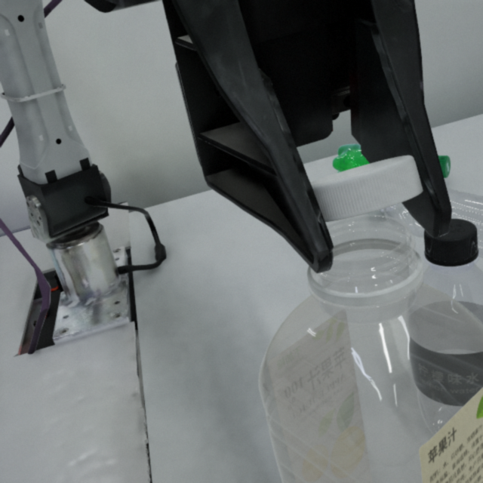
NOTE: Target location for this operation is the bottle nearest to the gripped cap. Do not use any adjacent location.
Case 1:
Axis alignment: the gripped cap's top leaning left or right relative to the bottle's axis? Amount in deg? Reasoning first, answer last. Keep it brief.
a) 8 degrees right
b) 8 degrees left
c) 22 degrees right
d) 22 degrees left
Leading end at (365, 205)
10 mm back along its center line: (357, 177)
If it were straight, that would be at (361, 178)
The difference has a component of 4.1 px left
At about 3.02 px/mm, that's 4.1 / 3.02 = 1.4 mm
Its top leans asin(1.4 / 10) = 8° that way, so its leading end points right
Answer: b
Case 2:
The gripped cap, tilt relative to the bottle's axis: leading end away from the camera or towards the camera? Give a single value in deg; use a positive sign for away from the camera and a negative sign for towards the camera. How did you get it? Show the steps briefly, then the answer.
Leading end at (365, 205)
10 mm back along its center line: (357, 177)
If it were straight, that would be at (361, 178)
The difference has a component of 3.0 px away from the camera
At about 1.07 px/mm, that's 3.0 / 1.07 = 2.8 mm
Its top leans asin(2.8 / 10) = 16° that way, so its leading end points towards the camera
Answer: -16
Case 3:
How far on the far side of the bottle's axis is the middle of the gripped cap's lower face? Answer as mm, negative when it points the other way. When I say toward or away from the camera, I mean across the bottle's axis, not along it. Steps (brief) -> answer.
Leading end at (365, 205), bottle at (359, 236)
Gap along the axis ≈ 10.7 mm
Pushed straight on, it lands at (368, 233)
Its miss has a component of 1.6 px away from the camera
Scale that way ≈ 1.29 px/mm
Offset = 1.6 / 1.29 = 1.2 mm
Answer: 1.2
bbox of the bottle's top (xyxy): [309, 214, 410, 260]
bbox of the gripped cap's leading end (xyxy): [310, 189, 423, 223]
